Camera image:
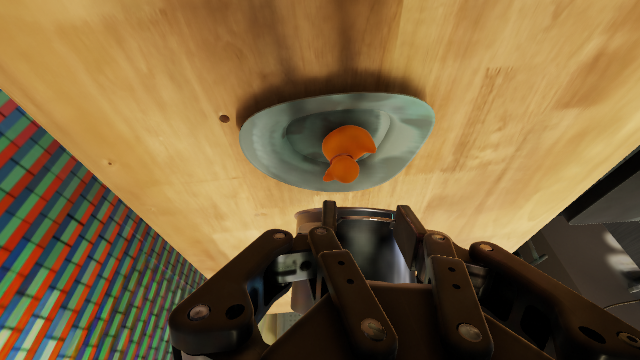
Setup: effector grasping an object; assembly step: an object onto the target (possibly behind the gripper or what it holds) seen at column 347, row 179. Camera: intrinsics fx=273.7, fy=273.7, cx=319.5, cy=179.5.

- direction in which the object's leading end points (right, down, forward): [0.05, -0.95, 0.30]
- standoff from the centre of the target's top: 33.4 mm

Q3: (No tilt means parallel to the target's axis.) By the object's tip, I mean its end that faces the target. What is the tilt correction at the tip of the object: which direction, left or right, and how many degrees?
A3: Left, 10.7°
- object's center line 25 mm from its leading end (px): (353, 250)
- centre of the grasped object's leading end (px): (353, 218)

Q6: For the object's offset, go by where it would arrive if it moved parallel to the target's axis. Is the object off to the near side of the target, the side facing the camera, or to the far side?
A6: far

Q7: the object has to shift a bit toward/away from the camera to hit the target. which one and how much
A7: toward, 8.8 mm
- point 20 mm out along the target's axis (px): (350, 198)
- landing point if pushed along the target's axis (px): (348, 185)

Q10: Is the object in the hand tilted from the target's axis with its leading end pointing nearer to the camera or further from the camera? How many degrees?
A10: nearer, 20.4°
